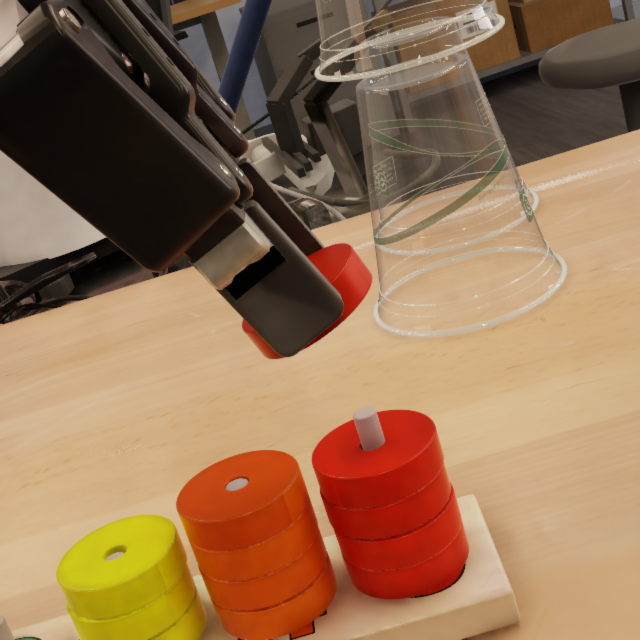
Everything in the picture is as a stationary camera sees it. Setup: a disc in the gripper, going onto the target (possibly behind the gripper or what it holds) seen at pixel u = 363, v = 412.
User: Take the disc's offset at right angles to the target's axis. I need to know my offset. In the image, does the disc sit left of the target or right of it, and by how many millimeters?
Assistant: Left of it, 4.0 mm

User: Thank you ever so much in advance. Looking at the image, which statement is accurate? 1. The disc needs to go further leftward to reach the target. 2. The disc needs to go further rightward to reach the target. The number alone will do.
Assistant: 2

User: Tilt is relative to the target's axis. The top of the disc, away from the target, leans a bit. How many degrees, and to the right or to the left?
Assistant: 19.3° to the left
